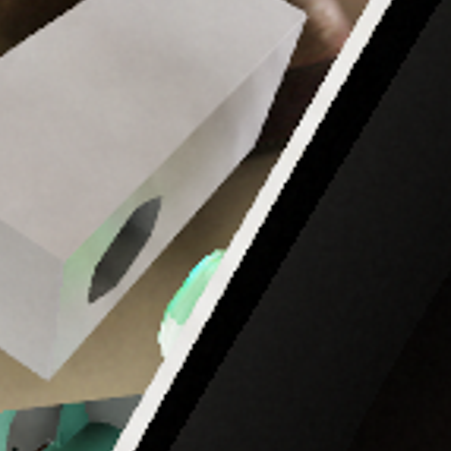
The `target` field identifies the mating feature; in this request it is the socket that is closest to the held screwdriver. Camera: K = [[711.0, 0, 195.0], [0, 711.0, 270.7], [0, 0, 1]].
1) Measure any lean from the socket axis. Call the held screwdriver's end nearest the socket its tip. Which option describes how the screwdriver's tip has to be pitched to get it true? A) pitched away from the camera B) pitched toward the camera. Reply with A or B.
B
